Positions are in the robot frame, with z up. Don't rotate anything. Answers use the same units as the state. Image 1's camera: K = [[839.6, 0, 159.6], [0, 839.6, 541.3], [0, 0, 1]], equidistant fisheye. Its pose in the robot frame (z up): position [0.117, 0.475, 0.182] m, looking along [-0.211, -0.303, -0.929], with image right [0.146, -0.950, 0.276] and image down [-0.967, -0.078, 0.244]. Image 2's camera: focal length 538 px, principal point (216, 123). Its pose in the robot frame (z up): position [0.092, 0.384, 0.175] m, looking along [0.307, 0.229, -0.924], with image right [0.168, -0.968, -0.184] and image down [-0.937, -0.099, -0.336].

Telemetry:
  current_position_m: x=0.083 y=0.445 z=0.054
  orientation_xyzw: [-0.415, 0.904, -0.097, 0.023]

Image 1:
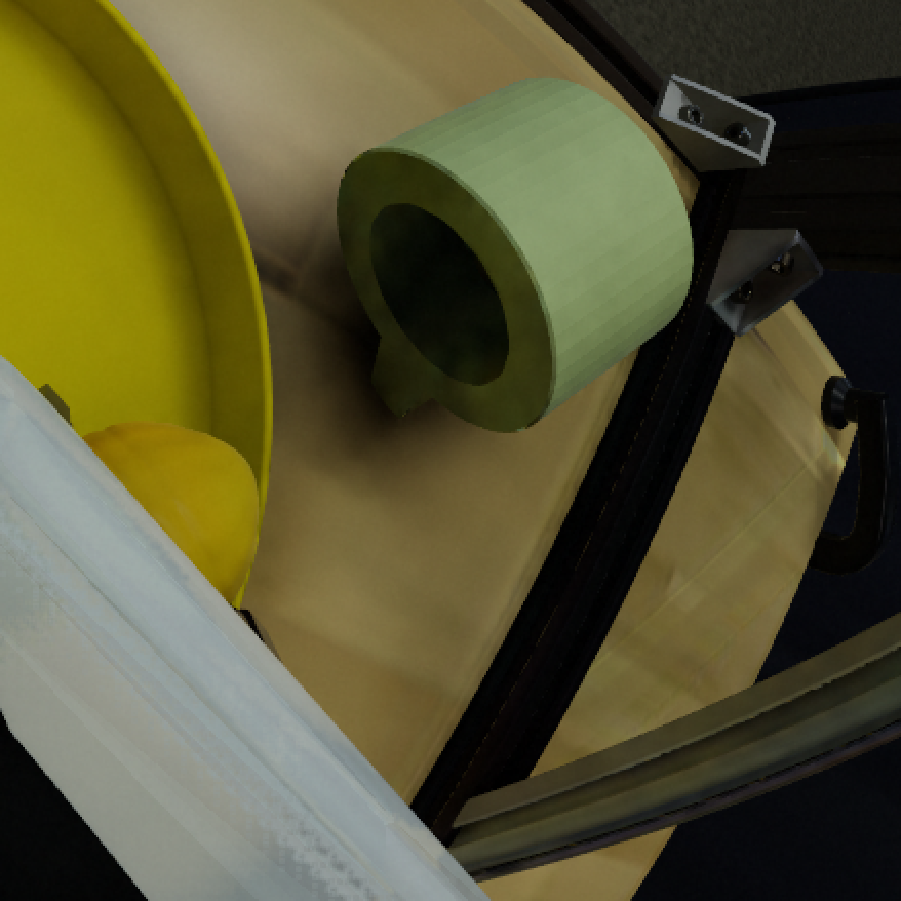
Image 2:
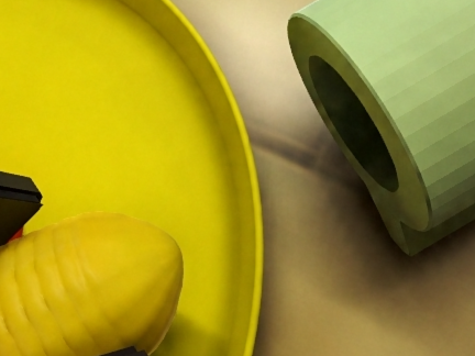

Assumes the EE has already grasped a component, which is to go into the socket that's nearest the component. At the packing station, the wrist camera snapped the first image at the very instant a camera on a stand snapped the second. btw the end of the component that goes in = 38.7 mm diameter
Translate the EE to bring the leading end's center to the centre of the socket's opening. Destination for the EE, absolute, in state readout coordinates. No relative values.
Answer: x=0.120 y=0.408 z=0.048
